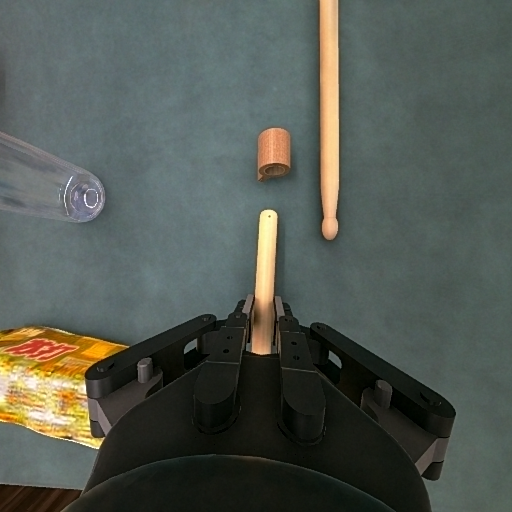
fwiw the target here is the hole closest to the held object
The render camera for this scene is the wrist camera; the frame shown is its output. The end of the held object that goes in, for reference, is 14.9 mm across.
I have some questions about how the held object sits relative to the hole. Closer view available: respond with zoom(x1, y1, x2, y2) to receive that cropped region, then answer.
zoom(230, 130, 360, 260)
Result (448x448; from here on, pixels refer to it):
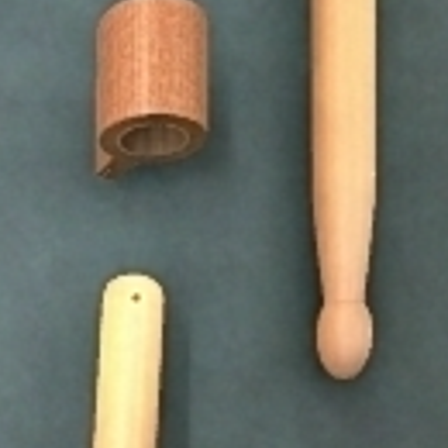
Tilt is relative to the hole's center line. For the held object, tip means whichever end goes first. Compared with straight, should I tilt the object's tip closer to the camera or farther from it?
Closer to the camera.
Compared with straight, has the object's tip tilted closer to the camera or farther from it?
Farther from the camera.
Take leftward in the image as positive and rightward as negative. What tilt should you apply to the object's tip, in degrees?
3°
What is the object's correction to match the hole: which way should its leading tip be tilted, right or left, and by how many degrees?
Left, 3 degrees
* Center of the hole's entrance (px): [152, 140]
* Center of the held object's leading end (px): [134, 277]
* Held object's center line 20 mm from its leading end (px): [130, 356]
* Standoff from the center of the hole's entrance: 33 mm
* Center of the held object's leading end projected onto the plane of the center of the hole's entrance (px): [133, 144]
